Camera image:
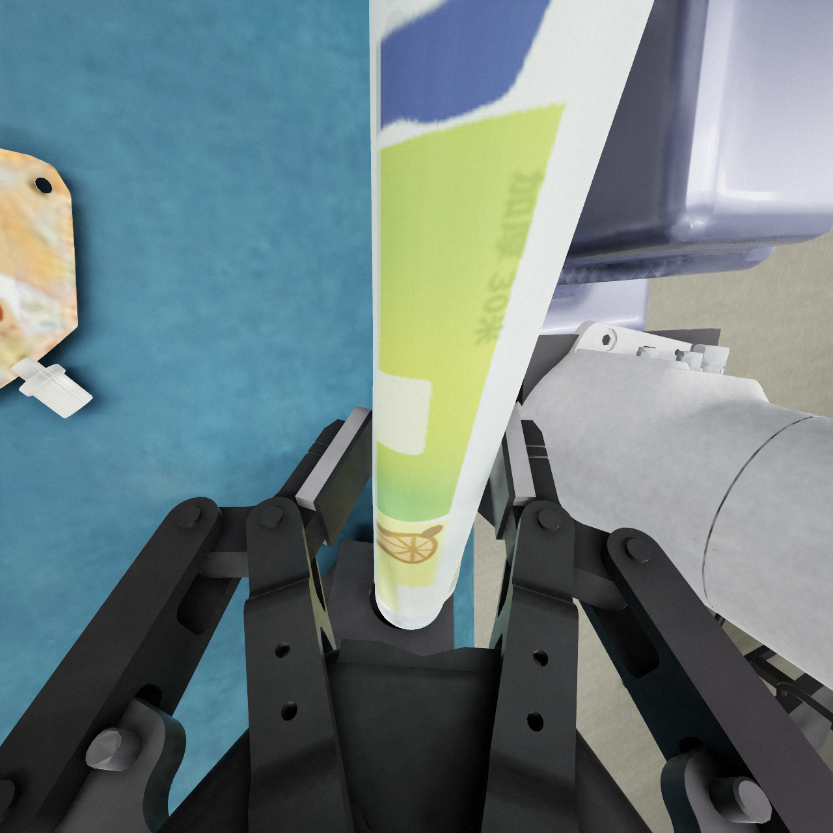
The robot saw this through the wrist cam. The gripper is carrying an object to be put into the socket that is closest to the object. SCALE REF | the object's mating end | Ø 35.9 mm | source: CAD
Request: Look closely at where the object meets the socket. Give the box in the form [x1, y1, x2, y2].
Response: [280, 390, 620, 730]
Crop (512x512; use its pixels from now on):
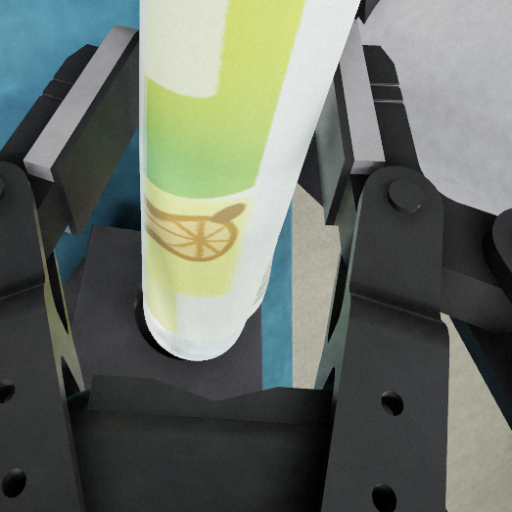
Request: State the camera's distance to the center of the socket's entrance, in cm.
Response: 24.2 cm
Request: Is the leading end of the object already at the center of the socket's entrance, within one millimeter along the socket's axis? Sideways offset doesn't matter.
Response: no
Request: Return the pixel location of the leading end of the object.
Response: (195, 306)
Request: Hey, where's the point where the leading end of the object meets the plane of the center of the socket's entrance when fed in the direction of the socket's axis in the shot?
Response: (187, 328)
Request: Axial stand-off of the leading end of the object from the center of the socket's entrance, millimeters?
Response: 19 mm
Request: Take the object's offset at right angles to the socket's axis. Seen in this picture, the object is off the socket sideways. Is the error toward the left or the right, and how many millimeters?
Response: Toward the right, 4 mm
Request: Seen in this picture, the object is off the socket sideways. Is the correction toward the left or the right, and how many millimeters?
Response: Toward the left, 4 mm
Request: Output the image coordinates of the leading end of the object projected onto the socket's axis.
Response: (190, 284)
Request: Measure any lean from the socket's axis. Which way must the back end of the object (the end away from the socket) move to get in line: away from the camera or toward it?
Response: Away from the camera
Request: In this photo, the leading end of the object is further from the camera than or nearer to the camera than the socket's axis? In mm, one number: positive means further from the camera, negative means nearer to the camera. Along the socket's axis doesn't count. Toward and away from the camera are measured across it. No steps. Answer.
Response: -7
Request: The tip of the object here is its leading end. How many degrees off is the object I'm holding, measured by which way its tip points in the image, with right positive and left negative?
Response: 4.0°
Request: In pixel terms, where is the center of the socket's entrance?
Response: (183, 307)
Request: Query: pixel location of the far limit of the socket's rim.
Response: (198, 264)
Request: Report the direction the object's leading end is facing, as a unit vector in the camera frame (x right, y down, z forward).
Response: [-0.07, 0.70, 0.71]
